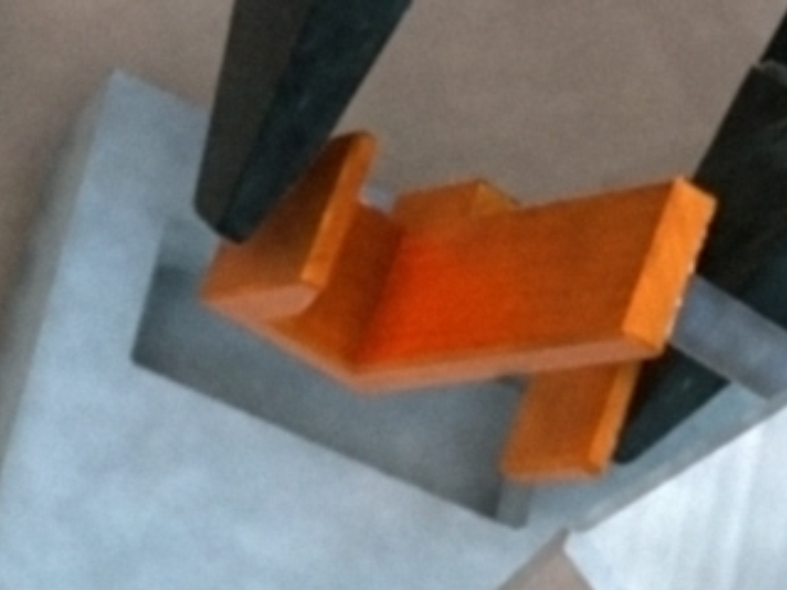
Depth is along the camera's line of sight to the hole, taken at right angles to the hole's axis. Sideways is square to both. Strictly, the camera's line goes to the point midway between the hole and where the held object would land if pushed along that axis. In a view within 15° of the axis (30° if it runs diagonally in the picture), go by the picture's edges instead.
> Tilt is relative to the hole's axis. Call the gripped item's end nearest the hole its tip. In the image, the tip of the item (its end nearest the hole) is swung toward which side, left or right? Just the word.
left
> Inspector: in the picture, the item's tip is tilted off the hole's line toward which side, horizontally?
Left
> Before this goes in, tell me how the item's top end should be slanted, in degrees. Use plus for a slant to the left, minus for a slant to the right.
+20°
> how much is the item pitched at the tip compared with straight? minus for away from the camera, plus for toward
-12°
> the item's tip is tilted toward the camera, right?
no
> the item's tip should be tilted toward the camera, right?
yes
